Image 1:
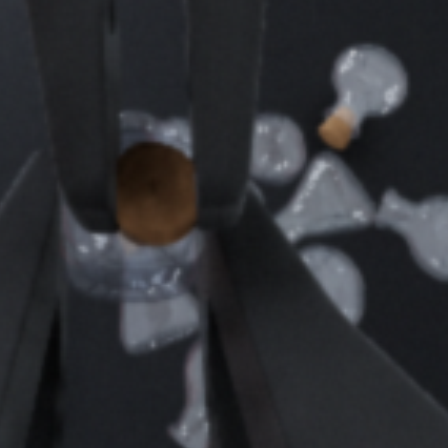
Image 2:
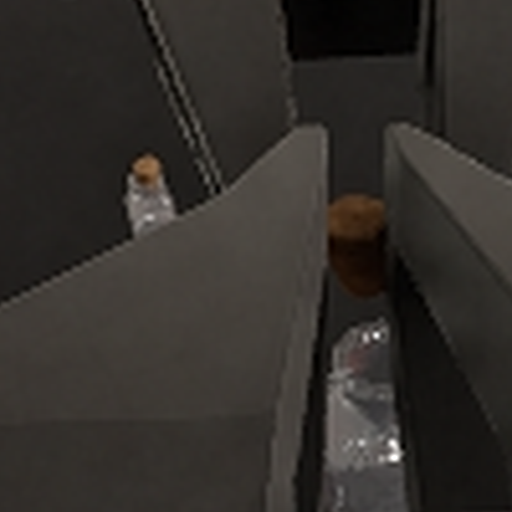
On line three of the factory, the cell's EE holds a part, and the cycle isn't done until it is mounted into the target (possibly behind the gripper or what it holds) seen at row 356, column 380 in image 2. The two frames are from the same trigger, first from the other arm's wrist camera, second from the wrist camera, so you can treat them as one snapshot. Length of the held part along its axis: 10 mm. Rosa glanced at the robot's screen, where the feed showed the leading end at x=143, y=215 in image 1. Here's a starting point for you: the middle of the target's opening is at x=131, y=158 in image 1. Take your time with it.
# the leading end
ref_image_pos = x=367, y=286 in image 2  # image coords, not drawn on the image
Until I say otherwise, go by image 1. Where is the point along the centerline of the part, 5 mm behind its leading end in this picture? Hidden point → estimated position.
x=151, y=201
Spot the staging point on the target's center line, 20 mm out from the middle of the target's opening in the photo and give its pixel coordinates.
x=131, y=65
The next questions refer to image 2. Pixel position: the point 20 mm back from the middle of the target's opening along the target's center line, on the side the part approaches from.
x=374, y=219
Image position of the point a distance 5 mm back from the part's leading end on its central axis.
x=359, y=251
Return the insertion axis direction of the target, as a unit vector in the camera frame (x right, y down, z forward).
[0.03, 0.80, 0.60]
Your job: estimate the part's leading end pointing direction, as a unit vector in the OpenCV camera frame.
[0.15, 0.83, 0.53]
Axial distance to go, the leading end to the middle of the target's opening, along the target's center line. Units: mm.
4 mm
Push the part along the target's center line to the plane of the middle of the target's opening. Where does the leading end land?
x=368, y=311
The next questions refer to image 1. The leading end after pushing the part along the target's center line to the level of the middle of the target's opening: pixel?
x=142, y=230
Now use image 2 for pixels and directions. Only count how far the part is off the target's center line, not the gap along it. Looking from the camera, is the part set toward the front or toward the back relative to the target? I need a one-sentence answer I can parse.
It is set toward the back.
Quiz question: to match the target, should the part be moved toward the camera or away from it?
Toward it
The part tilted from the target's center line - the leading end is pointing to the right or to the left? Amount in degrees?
Right, 7 degrees
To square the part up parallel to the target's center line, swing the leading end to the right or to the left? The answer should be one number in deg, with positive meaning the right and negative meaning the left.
-7
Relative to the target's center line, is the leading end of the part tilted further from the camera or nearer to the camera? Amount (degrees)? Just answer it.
Nearer, 4 degrees
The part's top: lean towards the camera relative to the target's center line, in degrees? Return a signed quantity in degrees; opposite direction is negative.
-4
